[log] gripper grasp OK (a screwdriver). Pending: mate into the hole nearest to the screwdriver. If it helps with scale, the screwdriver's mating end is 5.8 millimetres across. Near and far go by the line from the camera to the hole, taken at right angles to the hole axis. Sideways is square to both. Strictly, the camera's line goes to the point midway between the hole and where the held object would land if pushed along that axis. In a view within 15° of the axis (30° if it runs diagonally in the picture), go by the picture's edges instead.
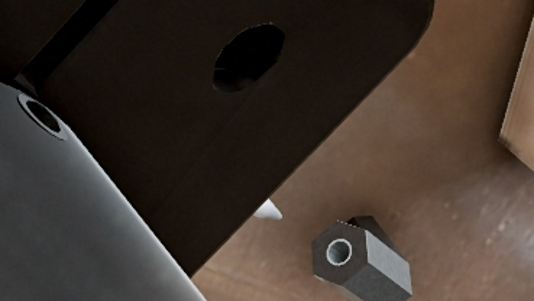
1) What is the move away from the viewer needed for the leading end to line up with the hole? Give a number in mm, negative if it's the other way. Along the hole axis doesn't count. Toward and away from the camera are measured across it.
2.0
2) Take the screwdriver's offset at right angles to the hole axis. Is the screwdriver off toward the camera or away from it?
toward
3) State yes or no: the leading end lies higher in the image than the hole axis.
no
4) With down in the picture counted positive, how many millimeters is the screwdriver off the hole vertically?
2.0 mm
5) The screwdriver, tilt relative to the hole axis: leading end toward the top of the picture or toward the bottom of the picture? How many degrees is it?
Unclear from this view: somewhere between 9° up and 22° down. A closer look or another angle would help.
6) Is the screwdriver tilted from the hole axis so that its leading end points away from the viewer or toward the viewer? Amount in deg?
Hard to tell from this view: somewhere between 6° away and 37° away. I'd look again from closer, or from another side.
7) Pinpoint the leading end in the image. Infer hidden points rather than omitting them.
(278, 216)
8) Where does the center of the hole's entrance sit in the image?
(339, 252)
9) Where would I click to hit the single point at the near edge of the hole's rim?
(347, 258)
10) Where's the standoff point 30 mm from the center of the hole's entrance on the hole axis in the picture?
(290, 216)
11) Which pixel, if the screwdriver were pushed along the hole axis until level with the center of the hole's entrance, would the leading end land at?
(340, 261)
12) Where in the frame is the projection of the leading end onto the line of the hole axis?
(277, 206)
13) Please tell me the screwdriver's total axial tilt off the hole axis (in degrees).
11
